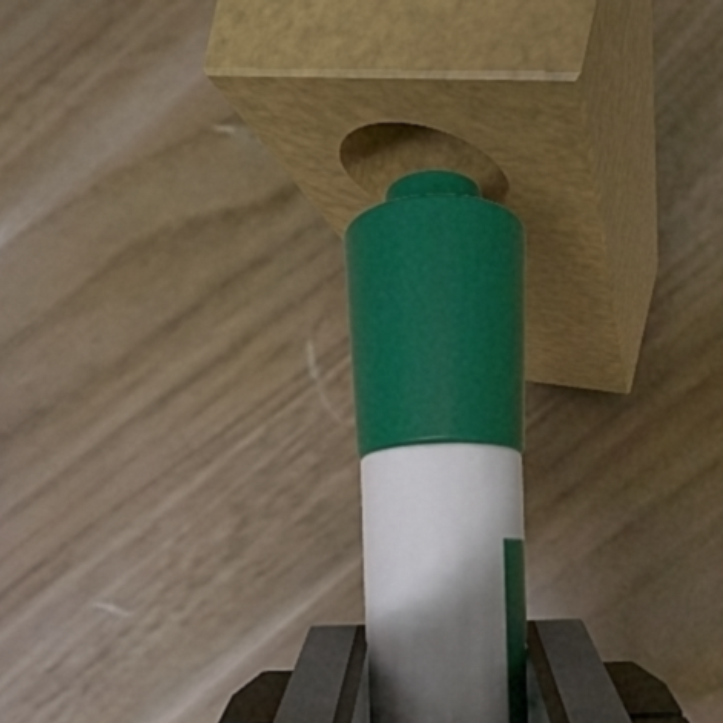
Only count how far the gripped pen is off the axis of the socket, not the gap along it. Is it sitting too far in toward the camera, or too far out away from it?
Too far in toward the camera
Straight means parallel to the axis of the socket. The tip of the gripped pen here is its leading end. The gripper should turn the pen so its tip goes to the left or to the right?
So the tip goes to the right.
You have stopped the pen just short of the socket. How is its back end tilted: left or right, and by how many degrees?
Right, 14°
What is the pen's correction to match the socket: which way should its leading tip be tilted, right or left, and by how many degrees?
Right, 14 degrees
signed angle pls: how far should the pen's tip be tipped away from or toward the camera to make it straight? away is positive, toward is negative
-2°
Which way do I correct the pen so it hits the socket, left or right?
left
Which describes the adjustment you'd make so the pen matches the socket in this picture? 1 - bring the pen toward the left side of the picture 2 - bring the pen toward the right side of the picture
1
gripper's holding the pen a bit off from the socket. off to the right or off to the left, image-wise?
to the right
